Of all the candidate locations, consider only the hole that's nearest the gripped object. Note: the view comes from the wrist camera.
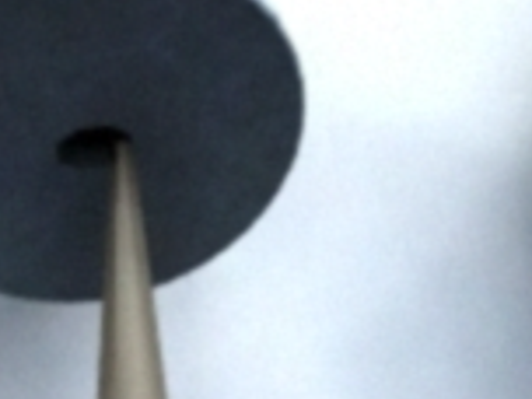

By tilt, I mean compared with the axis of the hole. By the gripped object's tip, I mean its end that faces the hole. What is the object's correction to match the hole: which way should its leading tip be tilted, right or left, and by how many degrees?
Left, 7 degrees
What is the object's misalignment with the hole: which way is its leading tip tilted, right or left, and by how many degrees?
Right, 7 degrees
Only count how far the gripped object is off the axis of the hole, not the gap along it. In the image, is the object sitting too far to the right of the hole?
Yes
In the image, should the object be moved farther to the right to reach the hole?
No
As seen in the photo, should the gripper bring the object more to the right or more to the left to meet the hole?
It should bring it more to the left.
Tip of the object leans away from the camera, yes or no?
Yes
